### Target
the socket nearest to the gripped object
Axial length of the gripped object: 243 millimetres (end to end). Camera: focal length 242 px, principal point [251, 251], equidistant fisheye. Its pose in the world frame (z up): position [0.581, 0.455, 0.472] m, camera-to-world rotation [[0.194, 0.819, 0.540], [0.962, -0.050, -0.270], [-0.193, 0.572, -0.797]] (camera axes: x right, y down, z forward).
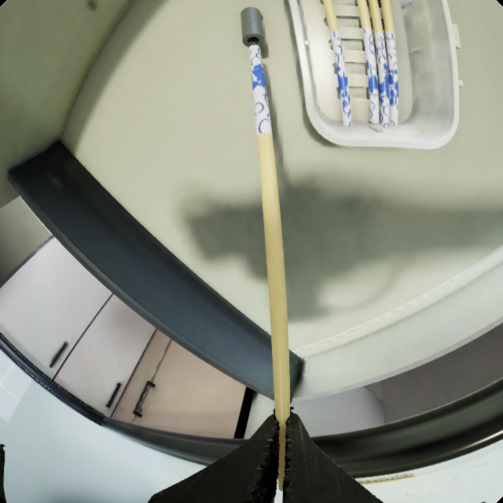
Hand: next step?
Tilt the gripped object's tail end 9° farther from the camera, pivoting on its leading end. Then slide it straight in.
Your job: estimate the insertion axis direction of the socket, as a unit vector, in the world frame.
[-0.83, 0.00, -0.56]
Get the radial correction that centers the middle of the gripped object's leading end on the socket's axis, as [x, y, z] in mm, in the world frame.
[0.2, -0.2, -0.3]
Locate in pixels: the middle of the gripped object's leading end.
[254, 48]
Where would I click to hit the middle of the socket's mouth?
[253, 40]
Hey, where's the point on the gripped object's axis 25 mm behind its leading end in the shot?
[257, 70]
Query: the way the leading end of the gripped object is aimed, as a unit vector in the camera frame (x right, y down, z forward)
[-0.06, -0.99, 0.15]
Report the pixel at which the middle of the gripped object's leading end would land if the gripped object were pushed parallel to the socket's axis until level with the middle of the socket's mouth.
[253, 40]
